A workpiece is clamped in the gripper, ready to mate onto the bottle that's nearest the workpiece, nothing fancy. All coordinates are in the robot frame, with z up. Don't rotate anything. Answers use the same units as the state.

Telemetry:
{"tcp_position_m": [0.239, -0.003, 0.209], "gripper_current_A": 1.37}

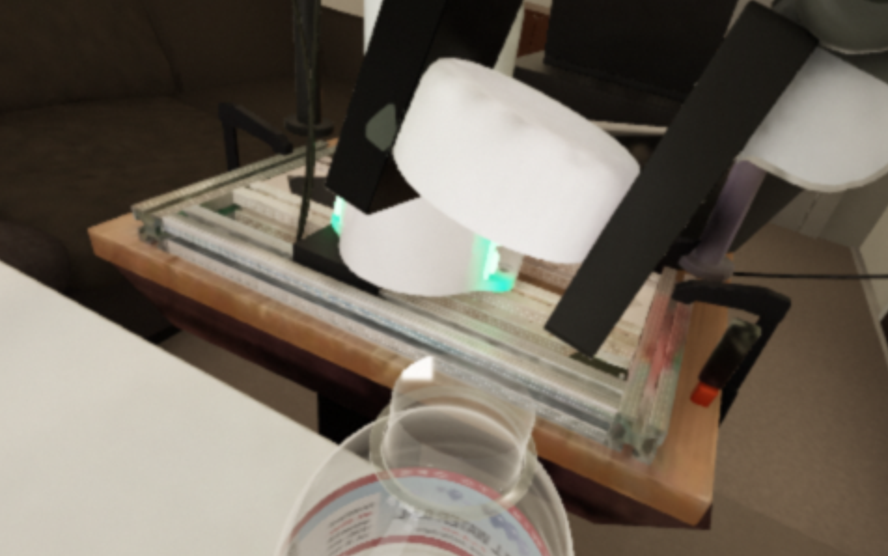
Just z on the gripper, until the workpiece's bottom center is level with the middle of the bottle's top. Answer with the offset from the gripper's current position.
[0.000, 0.000, -0.032]
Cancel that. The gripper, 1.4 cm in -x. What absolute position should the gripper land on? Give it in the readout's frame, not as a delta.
[0.225, -0.003, 0.209]
